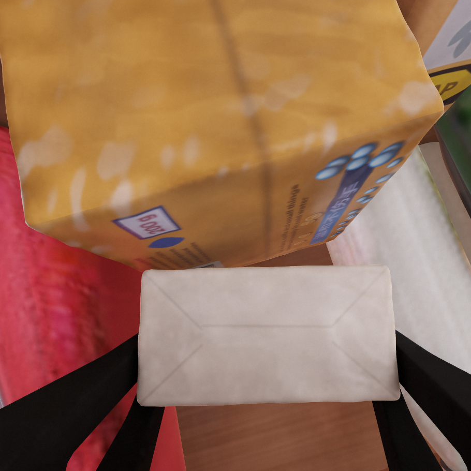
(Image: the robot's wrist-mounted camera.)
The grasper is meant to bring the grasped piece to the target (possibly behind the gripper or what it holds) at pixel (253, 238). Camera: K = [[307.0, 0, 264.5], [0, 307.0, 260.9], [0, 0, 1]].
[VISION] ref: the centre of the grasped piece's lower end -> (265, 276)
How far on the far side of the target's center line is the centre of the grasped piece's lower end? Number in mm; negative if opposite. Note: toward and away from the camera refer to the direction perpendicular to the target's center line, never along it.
15.3

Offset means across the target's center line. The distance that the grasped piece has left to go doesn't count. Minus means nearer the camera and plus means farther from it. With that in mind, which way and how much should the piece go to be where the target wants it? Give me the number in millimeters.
-15.3 mm
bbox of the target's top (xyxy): [35, 124, 441, 287]
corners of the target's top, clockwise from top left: (35, 236), (441, 124), (338, 239), (173, 287)

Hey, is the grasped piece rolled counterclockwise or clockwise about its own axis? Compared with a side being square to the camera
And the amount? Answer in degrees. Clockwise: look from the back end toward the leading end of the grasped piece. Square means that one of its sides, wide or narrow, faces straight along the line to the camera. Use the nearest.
counterclockwise, 0.4 degrees
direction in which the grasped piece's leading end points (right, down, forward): [-0.02, -0.99, 0.15]
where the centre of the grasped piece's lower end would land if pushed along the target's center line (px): (257, 247)
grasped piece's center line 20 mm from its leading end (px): (267, 327)
